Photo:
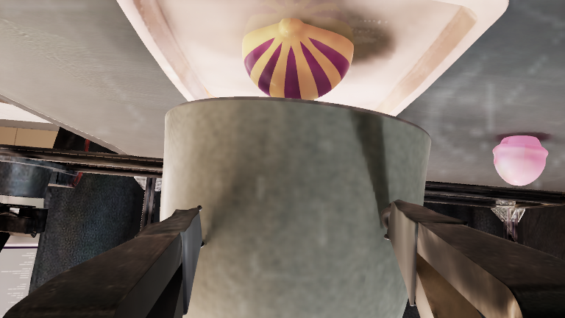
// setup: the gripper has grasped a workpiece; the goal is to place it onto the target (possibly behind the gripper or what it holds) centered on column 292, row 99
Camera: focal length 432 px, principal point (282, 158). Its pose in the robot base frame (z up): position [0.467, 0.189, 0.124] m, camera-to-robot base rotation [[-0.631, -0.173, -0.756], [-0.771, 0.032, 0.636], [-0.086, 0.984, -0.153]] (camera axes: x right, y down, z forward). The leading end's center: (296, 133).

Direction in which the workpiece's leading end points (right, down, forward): [0.09, -0.99, 0.14]
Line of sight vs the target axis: 73°
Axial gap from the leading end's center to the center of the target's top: 17.8 mm
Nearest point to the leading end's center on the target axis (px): (289, 134)

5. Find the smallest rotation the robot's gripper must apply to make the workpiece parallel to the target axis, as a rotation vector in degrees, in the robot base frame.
[0, 0, 0]

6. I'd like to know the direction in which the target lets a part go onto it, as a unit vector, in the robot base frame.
[0.00, 0.00, -1.00]

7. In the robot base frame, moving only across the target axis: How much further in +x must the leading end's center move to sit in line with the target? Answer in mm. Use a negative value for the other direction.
-0.6

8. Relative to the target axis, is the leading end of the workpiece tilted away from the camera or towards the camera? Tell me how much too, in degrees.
1° towards

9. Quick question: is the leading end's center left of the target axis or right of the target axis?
Right

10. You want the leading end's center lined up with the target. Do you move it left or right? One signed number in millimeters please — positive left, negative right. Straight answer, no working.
3.5

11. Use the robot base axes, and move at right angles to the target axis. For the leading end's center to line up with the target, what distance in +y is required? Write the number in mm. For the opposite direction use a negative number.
5.0
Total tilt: 1°
